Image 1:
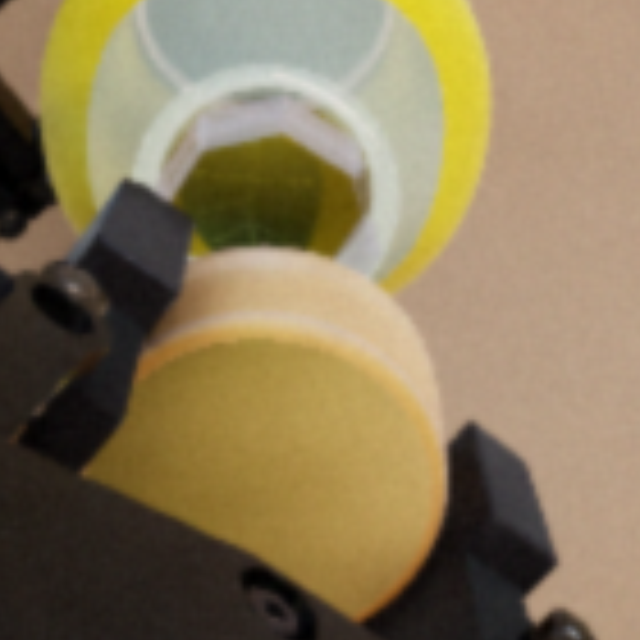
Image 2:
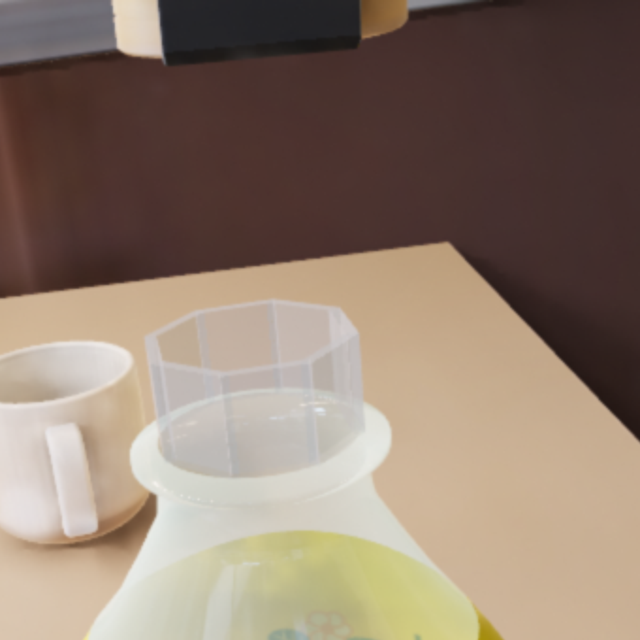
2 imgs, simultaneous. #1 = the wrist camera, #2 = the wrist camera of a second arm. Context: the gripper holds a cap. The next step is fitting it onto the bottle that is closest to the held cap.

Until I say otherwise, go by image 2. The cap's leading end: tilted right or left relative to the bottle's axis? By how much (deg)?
1° left
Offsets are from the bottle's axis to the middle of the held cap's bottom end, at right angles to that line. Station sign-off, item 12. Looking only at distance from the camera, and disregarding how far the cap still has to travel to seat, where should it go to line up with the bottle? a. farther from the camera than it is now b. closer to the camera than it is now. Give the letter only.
b
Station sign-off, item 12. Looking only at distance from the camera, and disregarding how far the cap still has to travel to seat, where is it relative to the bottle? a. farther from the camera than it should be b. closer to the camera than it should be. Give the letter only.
a
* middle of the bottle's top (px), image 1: (264, 234)
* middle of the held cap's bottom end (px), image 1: (261, 410)
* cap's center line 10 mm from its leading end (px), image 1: (259, 462)
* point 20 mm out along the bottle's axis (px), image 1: (264, 298)
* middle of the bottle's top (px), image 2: (249, 334)
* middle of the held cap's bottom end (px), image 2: (261, 36)
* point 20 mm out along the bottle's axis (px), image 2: (231, 164)
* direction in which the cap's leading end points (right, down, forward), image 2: [0.09, 0.90, 0.42]
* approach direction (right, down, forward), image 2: [0.11, 0.90, 0.42]
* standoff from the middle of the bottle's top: 32.6 mm
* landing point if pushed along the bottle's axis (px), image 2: (287, 320)
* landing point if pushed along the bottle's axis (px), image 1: (263, 286)
